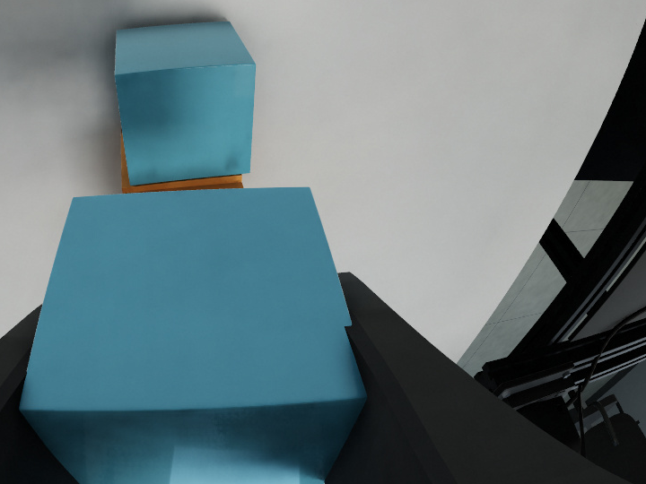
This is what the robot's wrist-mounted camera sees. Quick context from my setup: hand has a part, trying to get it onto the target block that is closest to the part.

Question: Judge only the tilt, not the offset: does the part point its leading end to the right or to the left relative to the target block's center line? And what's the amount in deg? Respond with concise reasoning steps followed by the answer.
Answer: Leading end at (195, 273)
30 mm back along its center line: (198, 414)
If it were straight, that would be at (221, 416)
The difference has a component of 21.6 px to the left
At about 6.44 px/mm, that's 21.6 / 6.44 = 3.4 mm
Its rear end leans asin(3.4 / 30) = 7° that way, so its leading end points to the right
Answer: right, 7°
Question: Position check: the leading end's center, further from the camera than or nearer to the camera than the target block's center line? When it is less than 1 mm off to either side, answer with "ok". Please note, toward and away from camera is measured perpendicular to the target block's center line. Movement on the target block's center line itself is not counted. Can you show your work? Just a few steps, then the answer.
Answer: Leading end at (195, 273), target block at (188, 127)
Gap along the axis ≈ 63.9 mm
Pushed straight on, it lands at (167, 112)
Its miss has a component of 19.2 px nearer to the camera
Scale that way ≈ 2.85 px/mm
Offset = 19.2 / 2.85 = 6.7 mm
Answer: nearer
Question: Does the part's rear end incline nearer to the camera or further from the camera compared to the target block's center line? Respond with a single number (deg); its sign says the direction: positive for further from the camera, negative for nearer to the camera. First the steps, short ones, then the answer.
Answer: If it were straight, the part would be seen about 49° from end-on
It's seen about 46° from end-on
Its rear end leans 49 - 46 = 3° nearer to the camera, so its leading end points further from the camera
Answer: -3
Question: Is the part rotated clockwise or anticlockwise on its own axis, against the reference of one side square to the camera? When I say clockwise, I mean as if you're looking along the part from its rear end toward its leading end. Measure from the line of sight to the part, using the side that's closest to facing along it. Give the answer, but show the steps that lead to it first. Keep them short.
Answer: Across its leading end, its midline runs from (94, 278) to (298, 269)
Square to the camera, that would run from (93, 275) to (297, 272)
So it's rolled about 2° anticlockwise
Answer: anticlockwise
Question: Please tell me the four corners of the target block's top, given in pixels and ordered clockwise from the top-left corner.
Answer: (113, 74), (257, 62), (250, 174), (129, 186)
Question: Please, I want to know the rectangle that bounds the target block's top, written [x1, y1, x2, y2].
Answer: [113, 62, 257, 186]
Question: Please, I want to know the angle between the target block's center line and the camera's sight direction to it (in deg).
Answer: 31°
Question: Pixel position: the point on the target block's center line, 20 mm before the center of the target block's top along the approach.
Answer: (197, 164)
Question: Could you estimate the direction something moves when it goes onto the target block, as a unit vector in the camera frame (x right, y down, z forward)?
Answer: [-0.16, -0.75, 0.64]
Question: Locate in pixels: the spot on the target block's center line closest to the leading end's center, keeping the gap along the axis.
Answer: (226, 289)
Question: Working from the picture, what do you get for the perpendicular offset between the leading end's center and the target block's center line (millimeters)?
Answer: 8.5 mm
